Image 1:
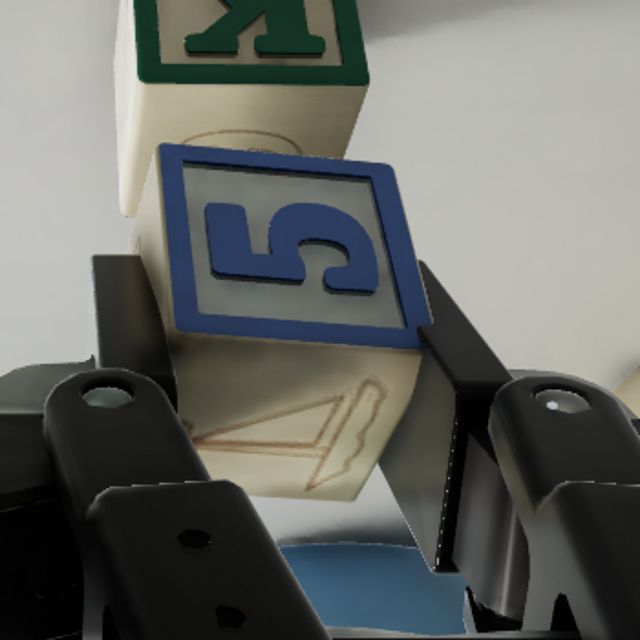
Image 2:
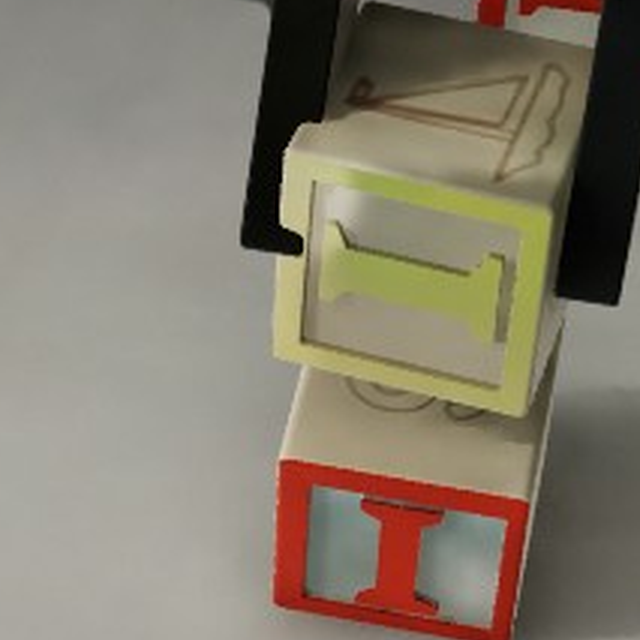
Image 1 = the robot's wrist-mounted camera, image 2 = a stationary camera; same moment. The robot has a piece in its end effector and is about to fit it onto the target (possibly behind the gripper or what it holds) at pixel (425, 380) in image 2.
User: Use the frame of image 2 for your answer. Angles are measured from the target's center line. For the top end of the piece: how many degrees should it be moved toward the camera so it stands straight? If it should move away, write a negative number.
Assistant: +9°
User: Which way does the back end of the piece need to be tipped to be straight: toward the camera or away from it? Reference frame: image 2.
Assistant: The back end needs to be tipped toward the camera.
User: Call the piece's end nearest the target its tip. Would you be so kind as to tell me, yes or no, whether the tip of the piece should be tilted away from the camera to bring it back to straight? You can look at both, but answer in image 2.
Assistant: Yes
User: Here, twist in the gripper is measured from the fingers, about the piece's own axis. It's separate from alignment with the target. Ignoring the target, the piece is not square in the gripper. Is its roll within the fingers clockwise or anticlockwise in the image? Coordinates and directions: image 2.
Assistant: Clockwise
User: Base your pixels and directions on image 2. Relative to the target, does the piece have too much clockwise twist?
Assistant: Yes.
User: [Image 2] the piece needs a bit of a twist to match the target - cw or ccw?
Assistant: ccw
